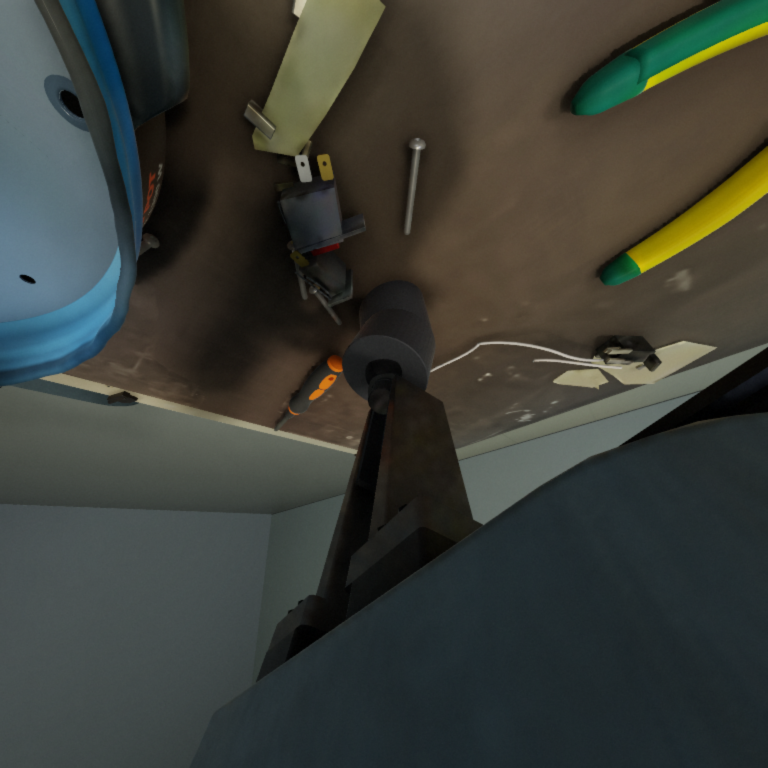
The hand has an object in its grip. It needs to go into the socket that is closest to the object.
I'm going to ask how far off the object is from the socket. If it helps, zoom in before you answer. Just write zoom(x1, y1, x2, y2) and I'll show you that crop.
zoom(350, 330, 460, 440)
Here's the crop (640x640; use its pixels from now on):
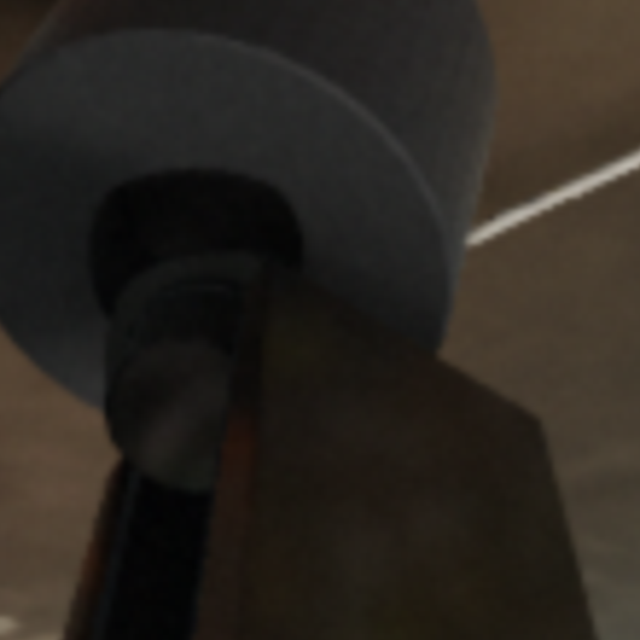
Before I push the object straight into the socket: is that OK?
No. Tilt the object's back end 17° to the far side, pivoting on its leading end. Shift the object 5.0 mm left and 2.3 mm to the near side. Then slide it straight in.
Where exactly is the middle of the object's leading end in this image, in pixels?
(212, 351)
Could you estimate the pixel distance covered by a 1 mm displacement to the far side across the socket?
7.7
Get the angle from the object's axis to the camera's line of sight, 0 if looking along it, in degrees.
27°
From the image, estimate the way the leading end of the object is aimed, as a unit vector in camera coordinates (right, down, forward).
[0.16, -0.40, 0.90]
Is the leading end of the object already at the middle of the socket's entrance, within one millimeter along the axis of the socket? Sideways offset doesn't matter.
No
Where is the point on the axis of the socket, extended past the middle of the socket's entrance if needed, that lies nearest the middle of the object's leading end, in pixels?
(171, 314)
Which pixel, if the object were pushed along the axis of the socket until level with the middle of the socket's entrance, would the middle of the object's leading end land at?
(233, 300)
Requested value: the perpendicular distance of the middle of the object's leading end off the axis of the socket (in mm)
5.5 mm
